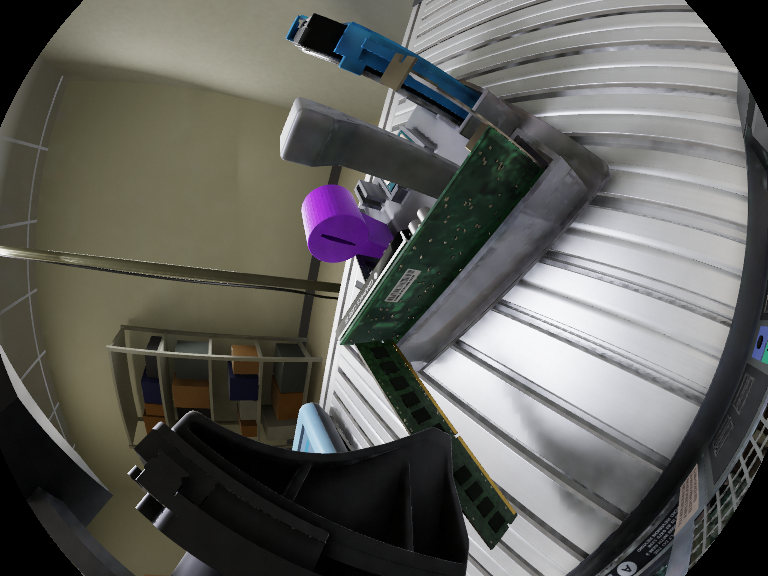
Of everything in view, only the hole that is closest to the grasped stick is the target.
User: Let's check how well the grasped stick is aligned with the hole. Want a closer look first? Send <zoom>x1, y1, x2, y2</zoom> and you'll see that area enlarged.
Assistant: <zoom>240, 200, 600, 560</zoom>
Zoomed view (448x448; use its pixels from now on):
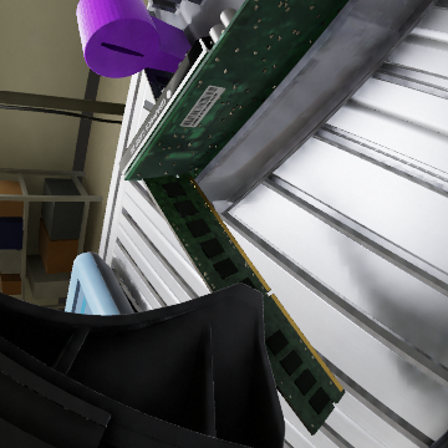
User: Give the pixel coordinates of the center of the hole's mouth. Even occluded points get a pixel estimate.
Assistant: [122, 50]
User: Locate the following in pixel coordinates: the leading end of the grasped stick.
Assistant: [166, 176]
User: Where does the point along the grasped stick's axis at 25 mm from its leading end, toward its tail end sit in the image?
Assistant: [193, 218]
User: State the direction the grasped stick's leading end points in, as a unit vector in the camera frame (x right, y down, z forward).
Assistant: [-0.50, -0.68, 0.54]
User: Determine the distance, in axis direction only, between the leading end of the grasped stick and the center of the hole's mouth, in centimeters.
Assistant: 9.55
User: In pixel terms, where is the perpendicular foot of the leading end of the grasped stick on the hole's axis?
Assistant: [165, 176]
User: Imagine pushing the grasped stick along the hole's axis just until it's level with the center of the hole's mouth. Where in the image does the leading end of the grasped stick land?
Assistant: [124, 50]
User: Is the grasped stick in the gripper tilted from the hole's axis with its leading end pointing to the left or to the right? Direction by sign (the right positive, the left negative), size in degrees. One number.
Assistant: -12
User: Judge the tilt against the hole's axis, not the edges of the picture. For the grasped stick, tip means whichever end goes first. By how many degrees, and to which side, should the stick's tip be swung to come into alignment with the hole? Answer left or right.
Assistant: 12 degrees, right
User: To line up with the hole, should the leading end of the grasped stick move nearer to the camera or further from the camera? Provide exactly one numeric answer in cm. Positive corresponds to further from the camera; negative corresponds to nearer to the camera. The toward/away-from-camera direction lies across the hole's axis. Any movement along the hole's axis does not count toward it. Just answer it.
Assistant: -0.03
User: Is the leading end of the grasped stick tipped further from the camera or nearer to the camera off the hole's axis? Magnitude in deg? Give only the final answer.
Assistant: 2° nearer
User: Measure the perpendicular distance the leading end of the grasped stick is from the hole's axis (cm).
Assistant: 0.09
